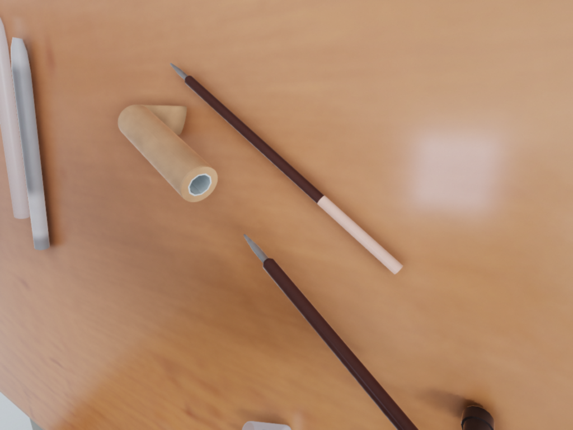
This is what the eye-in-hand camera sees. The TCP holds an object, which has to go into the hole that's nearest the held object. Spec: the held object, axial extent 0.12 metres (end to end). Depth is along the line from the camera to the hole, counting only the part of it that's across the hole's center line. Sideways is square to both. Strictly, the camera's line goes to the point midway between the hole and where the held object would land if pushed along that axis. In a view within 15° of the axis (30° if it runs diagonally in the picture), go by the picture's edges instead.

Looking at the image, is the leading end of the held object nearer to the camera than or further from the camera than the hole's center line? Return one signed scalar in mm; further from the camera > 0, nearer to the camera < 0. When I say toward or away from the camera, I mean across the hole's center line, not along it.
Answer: 7
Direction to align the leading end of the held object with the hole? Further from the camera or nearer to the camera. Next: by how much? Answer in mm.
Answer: 7 mm nearer
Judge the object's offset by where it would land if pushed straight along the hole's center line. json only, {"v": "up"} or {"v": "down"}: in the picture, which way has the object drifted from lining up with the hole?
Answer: {"v": "down"}
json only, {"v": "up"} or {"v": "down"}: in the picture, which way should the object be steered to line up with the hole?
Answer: {"v": "up"}
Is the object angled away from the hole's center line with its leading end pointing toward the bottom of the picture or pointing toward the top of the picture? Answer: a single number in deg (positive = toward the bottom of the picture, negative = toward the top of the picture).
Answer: -4
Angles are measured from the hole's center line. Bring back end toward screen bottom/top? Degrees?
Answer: Toward screen top, 4°
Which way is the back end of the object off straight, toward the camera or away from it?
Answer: Away from the camera, by 9°.
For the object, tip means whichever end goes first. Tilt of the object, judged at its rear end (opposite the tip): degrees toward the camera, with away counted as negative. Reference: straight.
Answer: -9°
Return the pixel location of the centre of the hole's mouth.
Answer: (200, 184)
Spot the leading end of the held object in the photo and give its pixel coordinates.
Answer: (243, 234)
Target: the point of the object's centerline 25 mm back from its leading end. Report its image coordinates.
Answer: (297, 298)
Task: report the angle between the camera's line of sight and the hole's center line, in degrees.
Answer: 47
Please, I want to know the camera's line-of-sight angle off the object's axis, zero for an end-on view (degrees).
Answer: 67
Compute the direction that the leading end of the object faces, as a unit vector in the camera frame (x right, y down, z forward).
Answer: [-0.64, -0.69, 0.35]
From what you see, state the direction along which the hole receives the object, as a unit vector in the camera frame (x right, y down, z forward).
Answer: [-0.66, -0.58, 0.48]
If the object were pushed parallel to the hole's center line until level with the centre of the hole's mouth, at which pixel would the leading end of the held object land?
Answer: (208, 198)
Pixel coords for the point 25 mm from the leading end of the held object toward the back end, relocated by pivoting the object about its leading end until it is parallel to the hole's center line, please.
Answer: (300, 290)
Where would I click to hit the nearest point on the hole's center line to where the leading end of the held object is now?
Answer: (236, 221)
